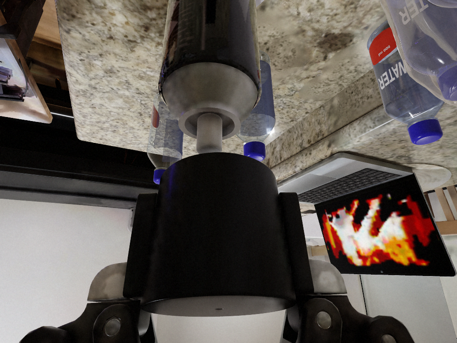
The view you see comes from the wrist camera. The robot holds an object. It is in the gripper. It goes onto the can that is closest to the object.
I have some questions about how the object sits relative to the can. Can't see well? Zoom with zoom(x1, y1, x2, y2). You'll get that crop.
zoom(160, 130, 340, 310)
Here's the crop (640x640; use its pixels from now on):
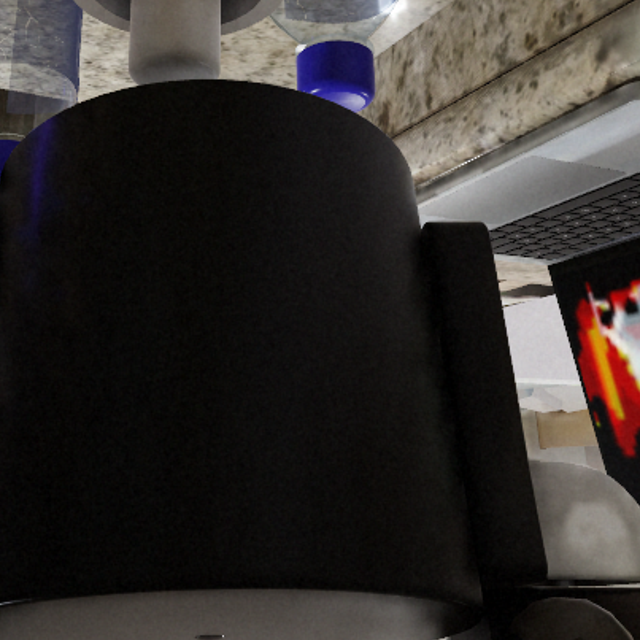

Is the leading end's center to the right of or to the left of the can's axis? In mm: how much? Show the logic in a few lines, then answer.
Leading end at [208, 209], can at [174, 80]
Gap along the axis ≈ 16.5 mm
Pushed straight on, it lands at [208, 91]
Its miss has a component of 34.6 px to the right
Scale that way ≈ 7.63 px/mm
Offset = 34.6 / 7.63 = 4.5 mm
Answer: Right, 4.5 mm

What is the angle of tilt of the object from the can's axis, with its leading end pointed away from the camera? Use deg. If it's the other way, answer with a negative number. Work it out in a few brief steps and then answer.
If it were straight, the object would be seen about 73° from end-on
It's seen about 58° from end-on
Its back end leans 73 - 58 = 15° nearer to the camera, so its leading end points further from the camera
Answer: 15

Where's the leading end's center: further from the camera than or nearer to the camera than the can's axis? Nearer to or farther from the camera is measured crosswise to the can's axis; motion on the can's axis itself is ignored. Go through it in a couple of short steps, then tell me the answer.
Leading end at [208, 209], can at [174, 80]
Gap along the axis ≈ 16.5 mm
Pushed straight on, it lands at [208, 91]
Its miss has a component of 10.3 px further from the camera
Scale that way ≈ 3.26 px/mm
Offset = 10.3 / 3.26 = 3.2 mm
Answer: Further
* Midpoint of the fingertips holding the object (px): [208, 231]
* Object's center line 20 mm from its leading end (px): [208, 360]
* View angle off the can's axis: 64 deg
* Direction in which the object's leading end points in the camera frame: [-0.03, -0.81, 0.59]
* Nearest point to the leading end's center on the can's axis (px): [171, 201]
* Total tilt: 15 deg
